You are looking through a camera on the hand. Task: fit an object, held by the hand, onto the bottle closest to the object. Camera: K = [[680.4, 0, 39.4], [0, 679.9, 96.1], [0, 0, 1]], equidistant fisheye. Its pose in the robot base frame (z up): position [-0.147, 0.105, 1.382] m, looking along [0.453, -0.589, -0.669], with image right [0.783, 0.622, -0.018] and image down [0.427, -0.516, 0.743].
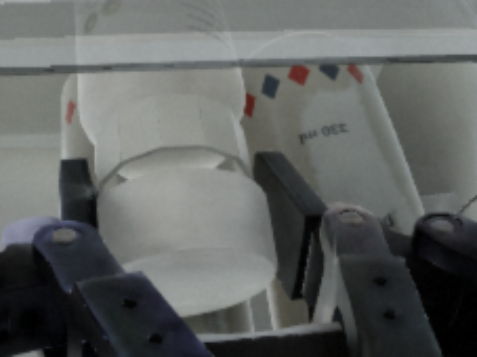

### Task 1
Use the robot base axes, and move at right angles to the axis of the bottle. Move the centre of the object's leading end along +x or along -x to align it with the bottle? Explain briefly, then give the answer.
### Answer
Move right ≈ 0.4 mm, along [0.62, 0.78, 0.00]
Move farther from the camera ≈ -3.9 mm, along [0.78, -0.62, 0.00]
x: 0.4 × 0.62 + -3.9 × 0.78 = -2.8 mm
=> -x
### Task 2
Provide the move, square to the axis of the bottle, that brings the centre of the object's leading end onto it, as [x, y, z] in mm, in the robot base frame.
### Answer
[-2.9, 2.7, 0.0]
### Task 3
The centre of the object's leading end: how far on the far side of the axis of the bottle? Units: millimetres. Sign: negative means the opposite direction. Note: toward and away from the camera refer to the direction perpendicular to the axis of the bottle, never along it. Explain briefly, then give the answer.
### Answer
Leading end at (176, 215), bottle at (175, 194)
Gap along the axis ≈ 3.4 mm
Pushed straight on, it lands at (174, 203)
Its miss has a component of 8.8 px farther from the camera
Scale that way ≈ 2.24 px/mm
Offset = 8.8 / 2.24 = 3.9 mm
=> 3.9
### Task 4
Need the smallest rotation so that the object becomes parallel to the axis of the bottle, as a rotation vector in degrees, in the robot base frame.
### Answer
[-2, -4, 0]
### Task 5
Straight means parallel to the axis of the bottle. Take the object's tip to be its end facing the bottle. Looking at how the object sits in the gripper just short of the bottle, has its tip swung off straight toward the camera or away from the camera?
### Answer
Its tip has swung 4° toward the camera.
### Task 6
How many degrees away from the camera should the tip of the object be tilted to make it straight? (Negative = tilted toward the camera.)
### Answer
4°
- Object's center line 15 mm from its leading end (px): (182, 272)
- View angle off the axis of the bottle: 57°
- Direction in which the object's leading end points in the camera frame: [-0.01, -0.79, 0.62]
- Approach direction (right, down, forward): [0.02, -0.74, 0.67]
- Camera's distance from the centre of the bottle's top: 16.3 cm
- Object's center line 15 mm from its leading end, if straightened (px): (182, 270)
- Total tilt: 4°
